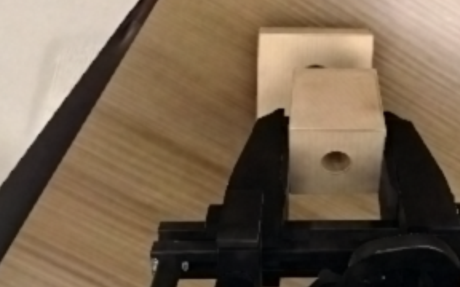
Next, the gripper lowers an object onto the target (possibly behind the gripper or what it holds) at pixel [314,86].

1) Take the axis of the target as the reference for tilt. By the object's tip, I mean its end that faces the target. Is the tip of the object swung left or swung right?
It's swung right.
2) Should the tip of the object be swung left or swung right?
It should be swung left.
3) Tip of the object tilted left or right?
Right
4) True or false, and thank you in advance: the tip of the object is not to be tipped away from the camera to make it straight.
False
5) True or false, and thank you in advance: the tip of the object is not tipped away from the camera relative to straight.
True
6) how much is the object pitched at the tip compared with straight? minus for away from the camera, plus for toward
+18°
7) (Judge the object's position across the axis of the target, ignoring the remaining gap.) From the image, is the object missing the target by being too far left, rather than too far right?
No
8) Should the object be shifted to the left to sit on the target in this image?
Yes
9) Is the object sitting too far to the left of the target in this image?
No
